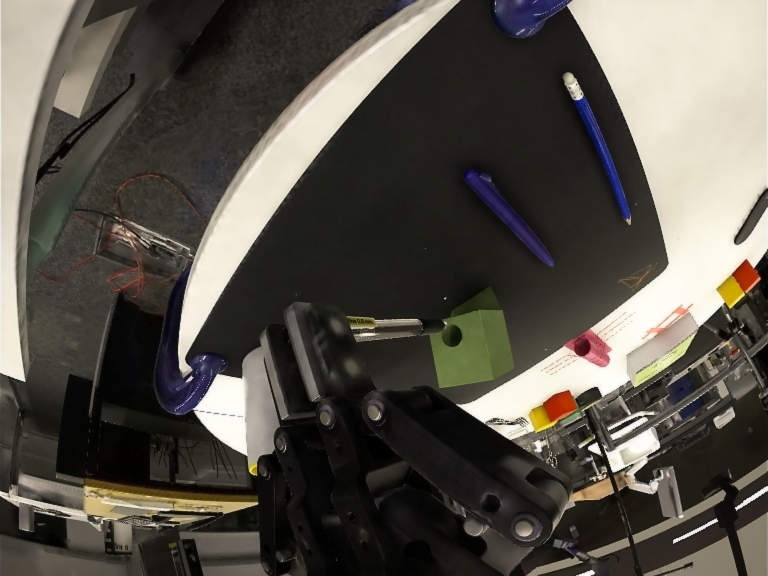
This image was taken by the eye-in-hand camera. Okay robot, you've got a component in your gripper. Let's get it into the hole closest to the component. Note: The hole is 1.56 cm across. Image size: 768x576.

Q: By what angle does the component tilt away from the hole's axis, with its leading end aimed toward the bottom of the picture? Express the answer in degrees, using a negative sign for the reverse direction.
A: 0

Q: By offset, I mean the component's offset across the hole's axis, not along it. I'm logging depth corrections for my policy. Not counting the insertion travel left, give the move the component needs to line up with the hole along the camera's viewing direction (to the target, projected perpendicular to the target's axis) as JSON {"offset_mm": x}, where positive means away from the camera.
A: {"offset_mm": -1.8}

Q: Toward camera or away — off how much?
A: 1.8 mm away from the camera.

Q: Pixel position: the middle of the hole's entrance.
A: (451, 335)

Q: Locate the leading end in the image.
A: (445, 325)

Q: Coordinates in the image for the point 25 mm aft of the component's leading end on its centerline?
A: (427, 326)

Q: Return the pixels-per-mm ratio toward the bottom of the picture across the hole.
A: 1.4

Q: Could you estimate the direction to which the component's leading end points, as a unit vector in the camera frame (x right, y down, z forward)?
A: [0.58, 0.06, 0.82]

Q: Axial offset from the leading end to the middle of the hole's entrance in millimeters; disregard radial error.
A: 5.2 mm

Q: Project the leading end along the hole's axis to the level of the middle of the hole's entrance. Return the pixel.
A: (448, 324)

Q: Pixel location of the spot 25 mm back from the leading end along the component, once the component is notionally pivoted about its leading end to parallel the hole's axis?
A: (427, 326)

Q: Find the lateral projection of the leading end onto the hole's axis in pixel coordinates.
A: (448, 336)
